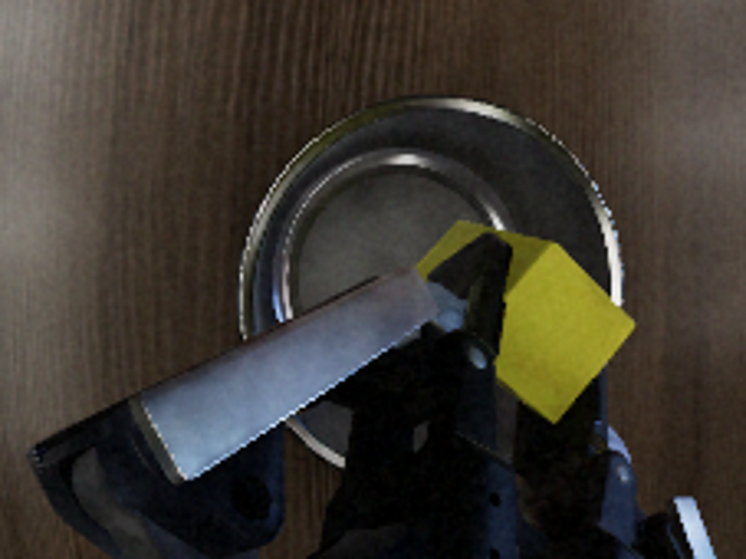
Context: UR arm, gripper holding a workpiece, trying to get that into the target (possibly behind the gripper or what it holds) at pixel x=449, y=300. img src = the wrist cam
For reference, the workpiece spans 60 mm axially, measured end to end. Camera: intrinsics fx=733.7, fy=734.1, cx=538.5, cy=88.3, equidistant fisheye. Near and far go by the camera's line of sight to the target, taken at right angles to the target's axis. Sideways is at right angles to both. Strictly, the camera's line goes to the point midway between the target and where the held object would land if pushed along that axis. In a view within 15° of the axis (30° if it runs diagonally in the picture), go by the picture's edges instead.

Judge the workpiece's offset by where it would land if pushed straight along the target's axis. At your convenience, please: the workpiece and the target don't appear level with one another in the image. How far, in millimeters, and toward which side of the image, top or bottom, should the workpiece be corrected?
Toward the bottom, 4.4 mm
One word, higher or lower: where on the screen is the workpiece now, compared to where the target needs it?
higher
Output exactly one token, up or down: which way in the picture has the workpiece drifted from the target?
up
